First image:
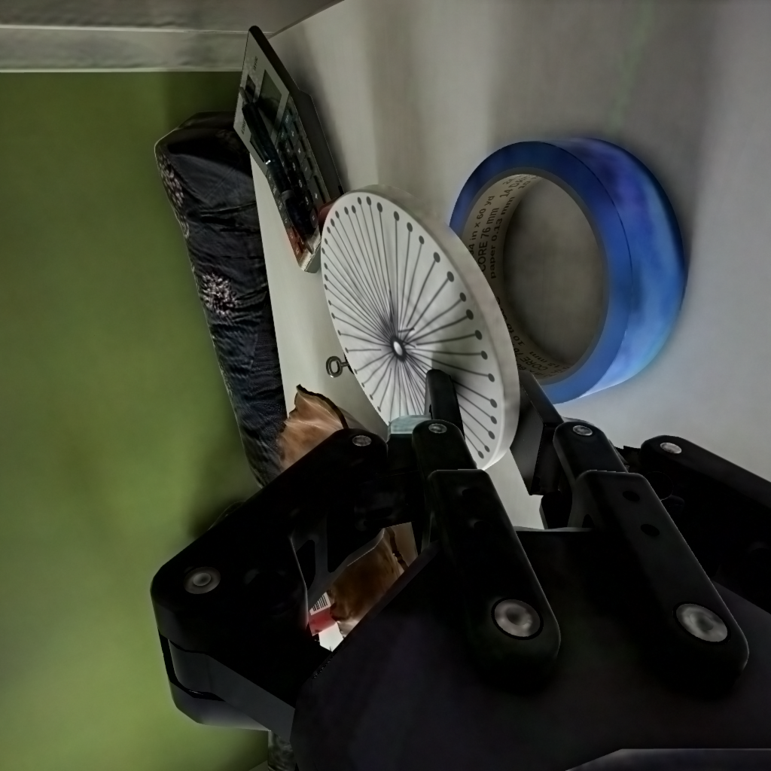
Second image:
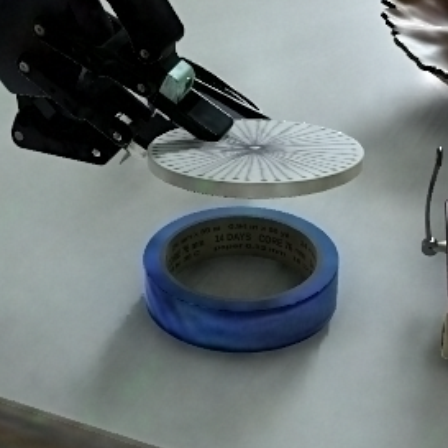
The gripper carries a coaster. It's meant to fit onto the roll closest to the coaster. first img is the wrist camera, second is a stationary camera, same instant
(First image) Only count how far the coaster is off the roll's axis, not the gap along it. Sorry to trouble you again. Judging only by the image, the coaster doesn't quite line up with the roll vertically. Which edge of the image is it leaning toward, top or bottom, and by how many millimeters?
Bottom, 10.1 mm
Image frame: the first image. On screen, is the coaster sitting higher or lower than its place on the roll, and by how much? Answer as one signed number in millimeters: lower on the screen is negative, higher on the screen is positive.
-10.1 mm
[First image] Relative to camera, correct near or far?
Near
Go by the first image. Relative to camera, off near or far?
Far
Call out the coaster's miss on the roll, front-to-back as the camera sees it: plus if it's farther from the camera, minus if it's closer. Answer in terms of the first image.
+6.4 mm
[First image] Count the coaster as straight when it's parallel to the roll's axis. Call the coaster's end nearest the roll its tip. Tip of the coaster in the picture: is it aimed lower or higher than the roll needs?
higher
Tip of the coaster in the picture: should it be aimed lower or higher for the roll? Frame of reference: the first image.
lower
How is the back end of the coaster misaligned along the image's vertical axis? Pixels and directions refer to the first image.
Tilted down
